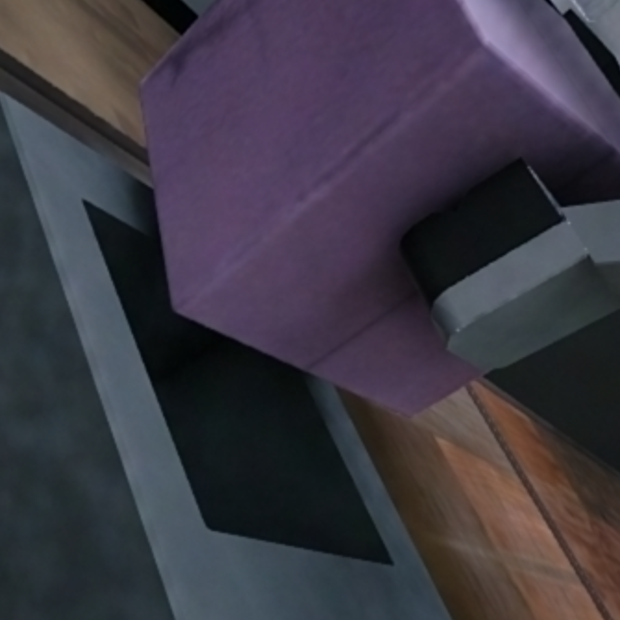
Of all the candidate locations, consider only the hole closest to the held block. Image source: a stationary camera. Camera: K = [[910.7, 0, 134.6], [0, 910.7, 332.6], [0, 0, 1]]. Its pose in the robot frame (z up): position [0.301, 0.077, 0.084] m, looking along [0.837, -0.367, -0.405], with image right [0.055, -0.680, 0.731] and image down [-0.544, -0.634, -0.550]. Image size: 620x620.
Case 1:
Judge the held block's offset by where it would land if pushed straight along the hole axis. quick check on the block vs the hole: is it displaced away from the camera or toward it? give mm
away from the camera, 21 mm
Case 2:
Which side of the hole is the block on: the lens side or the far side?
the far side
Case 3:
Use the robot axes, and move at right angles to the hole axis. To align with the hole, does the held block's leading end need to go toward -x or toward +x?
-x
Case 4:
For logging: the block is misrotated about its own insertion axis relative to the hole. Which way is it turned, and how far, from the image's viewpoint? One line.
clockwise 12.6 degrees
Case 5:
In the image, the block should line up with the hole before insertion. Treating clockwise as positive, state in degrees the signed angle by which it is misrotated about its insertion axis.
+12.6°
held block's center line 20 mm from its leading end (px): [364, 170]
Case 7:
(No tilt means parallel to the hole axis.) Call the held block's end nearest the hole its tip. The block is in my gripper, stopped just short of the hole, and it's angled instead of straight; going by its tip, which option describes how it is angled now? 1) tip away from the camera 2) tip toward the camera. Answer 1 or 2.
1
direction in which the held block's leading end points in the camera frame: [-0.61, 0.54, 0.58]
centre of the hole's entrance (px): [244, 389]
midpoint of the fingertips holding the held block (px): [338, 134]
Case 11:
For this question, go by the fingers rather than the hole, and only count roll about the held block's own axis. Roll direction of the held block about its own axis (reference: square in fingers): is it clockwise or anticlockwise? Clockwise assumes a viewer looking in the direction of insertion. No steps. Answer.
clockwise
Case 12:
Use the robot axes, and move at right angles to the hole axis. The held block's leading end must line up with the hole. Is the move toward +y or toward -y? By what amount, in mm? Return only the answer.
4 mm -y
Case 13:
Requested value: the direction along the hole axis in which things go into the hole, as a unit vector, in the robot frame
[0.00, 0.00, -1.00]
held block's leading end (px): [270, 250]
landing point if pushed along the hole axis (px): [223, 285]
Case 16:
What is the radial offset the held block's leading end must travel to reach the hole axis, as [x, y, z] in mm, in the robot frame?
[-25.4, -3.5, 0.0]
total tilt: 12.2 degrees
